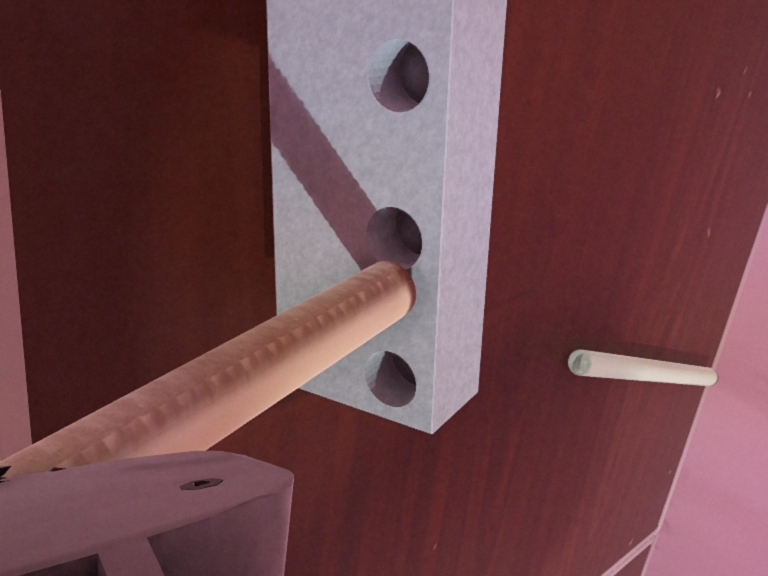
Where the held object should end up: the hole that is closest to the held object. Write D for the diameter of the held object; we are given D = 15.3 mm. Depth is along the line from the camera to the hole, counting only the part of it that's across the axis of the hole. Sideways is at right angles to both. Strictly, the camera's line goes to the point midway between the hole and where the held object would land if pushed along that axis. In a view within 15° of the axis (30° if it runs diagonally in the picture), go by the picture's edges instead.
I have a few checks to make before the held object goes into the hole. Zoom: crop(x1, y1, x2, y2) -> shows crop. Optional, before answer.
crop(250, 160, 480, 390)
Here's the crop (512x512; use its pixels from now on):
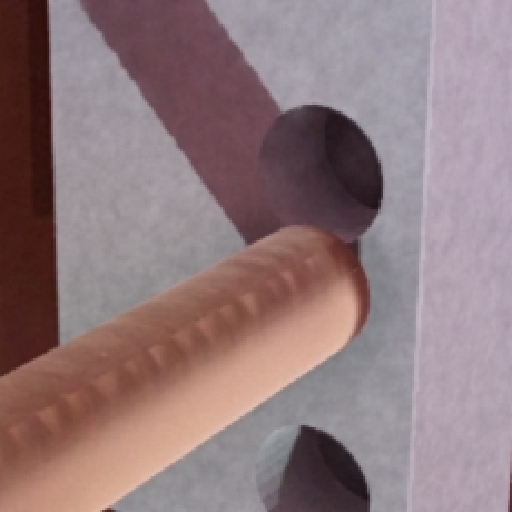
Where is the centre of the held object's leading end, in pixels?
(311, 288)
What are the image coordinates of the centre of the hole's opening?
(319, 175)
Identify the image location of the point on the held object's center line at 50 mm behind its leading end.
(41, 450)
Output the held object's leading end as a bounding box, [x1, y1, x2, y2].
[255, 224, 369, 350]
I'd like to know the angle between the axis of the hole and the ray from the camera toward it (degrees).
35°
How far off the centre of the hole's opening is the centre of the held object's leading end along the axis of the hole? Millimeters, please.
4.7 mm
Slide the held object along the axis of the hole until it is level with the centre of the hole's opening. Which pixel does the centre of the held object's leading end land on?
(332, 276)
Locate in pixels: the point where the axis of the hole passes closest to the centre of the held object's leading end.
(298, 186)
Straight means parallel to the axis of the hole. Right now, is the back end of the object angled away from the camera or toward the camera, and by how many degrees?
Toward the camera, 2 degrees
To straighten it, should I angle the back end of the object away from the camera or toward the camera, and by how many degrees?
Away from the camera, 2 degrees
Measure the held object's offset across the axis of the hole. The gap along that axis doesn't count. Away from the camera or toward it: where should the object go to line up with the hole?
Toward it
